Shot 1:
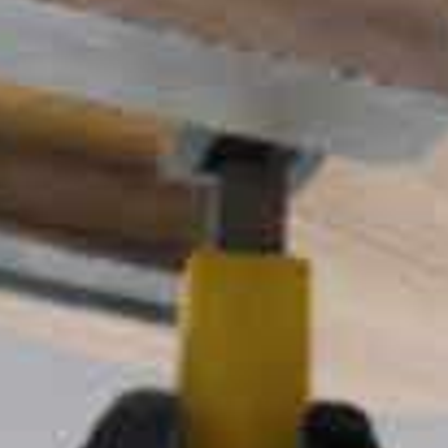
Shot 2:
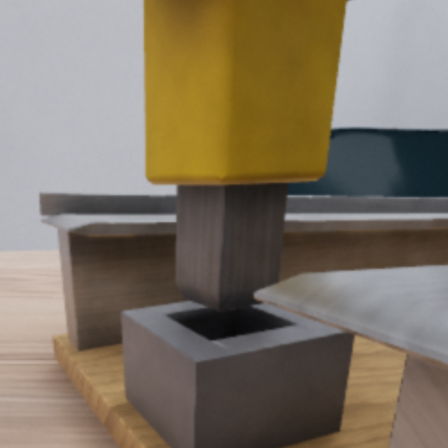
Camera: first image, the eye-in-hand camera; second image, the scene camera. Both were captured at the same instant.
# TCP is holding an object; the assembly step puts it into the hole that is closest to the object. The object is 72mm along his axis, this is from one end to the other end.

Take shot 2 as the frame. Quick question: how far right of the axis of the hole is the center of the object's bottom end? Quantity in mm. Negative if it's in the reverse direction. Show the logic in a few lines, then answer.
Leading end at (224, 301), hole at (227, 319)
Gap along the axis ≈ 3.1 mm
Pushed straight in, it lands at (223, 319)
Its miss has a component of 3.3 px left
Scale that way ≈ 6.06 px/mm
Offset = 3.3 / 6.06 = 0.5 mm
Final answer: -0.5
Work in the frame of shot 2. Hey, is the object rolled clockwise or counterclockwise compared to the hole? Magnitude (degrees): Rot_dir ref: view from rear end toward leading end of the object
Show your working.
Across its leading end, its midline runs from (198, 306) to (249, 297)
Matched to the hole, that would run from (196, 305) to (251, 297)
So it's rolled about 7° counterclockwise
Final answer: Counterclockwise, 7°
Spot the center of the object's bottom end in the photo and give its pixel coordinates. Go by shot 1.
(248, 175)
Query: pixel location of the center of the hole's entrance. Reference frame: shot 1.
(247, 159)
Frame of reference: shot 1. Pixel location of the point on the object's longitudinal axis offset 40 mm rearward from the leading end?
(238, 391)
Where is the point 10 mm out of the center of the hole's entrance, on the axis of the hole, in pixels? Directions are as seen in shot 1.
(245, 208)
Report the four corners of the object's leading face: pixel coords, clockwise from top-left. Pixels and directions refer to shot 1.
(223, 158), (284, 165), (272, 190), (215, 183)
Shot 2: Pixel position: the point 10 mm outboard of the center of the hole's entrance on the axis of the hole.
(229, 259)
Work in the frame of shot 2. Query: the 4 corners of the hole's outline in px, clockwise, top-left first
(167, 314), (239, 303), (293, 324), (211, 339)
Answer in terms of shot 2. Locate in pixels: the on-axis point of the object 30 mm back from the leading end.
(235, 95)
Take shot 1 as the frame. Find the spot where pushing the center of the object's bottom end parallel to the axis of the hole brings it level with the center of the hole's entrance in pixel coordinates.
(249, 160)
